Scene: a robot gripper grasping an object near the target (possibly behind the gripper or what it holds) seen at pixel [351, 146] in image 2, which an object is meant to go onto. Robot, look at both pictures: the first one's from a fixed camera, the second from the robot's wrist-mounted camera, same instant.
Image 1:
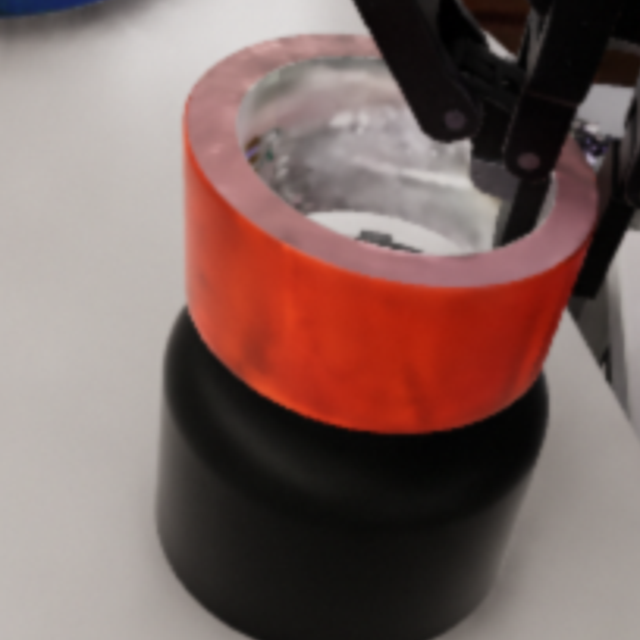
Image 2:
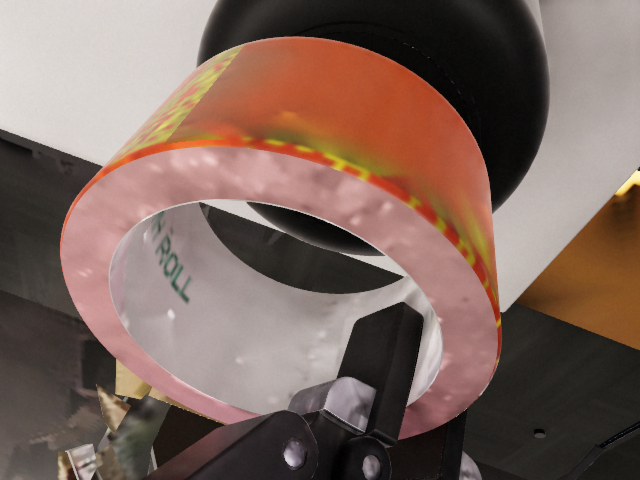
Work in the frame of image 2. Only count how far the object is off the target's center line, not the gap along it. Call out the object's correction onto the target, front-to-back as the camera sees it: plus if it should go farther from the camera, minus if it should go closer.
-8 mm
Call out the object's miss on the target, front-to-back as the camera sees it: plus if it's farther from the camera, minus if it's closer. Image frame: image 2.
+8 mm
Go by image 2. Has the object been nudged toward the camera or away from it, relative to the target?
Away from it
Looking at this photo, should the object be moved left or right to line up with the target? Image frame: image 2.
It should be moved right.
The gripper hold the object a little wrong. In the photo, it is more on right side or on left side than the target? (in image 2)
Left side
